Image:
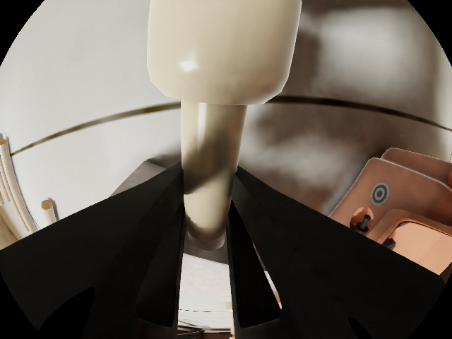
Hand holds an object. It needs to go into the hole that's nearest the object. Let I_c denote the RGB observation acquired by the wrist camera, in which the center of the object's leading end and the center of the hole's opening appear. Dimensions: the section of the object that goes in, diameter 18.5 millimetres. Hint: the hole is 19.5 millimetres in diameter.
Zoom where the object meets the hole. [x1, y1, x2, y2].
[110, 50, 350, 290]
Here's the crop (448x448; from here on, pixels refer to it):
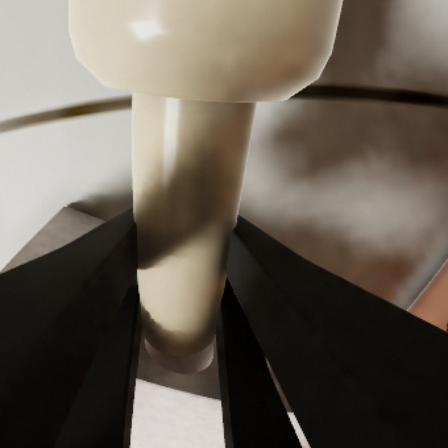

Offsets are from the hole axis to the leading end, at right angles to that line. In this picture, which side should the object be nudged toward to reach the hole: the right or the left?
It should be nudged toward the right.

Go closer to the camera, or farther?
Farther.

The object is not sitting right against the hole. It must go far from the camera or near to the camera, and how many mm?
Far from the camera, by 5.9 mm.

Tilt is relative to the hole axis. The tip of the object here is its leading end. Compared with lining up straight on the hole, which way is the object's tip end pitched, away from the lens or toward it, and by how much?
Away from the lens, 4°

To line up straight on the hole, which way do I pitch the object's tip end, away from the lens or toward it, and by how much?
Toward the lens, 4°

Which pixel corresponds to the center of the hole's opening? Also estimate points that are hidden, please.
(179, 344)

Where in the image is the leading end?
(179, 329)

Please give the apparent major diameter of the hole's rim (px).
72 px

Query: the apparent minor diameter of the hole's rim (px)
53 px

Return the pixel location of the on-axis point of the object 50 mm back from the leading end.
(194, 104)

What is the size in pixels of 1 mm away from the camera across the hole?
2.7

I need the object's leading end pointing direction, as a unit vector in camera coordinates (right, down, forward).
[-0.11, 0.87, 0.49]

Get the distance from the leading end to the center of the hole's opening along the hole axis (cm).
1.16 cm

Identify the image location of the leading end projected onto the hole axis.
(192, 316)

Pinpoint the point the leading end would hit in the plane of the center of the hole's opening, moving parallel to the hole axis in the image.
(166, 356)
